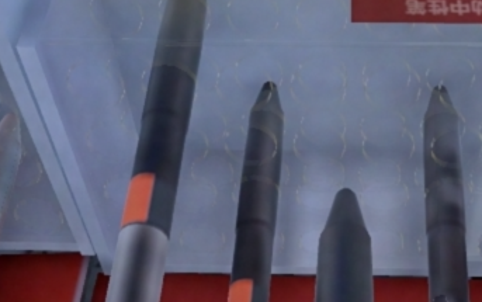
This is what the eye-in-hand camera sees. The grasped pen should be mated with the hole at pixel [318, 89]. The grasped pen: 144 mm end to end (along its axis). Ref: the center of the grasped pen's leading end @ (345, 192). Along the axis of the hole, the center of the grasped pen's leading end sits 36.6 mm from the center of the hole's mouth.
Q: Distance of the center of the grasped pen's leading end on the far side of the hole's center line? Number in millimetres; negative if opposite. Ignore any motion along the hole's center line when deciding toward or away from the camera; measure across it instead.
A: -3
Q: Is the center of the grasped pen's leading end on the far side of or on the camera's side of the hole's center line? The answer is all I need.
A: camera's side
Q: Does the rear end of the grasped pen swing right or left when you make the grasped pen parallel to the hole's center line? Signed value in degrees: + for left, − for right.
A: 0
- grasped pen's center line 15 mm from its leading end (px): (345, 247)
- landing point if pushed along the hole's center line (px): (347, 78)
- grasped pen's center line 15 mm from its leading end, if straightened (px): (345, 247)
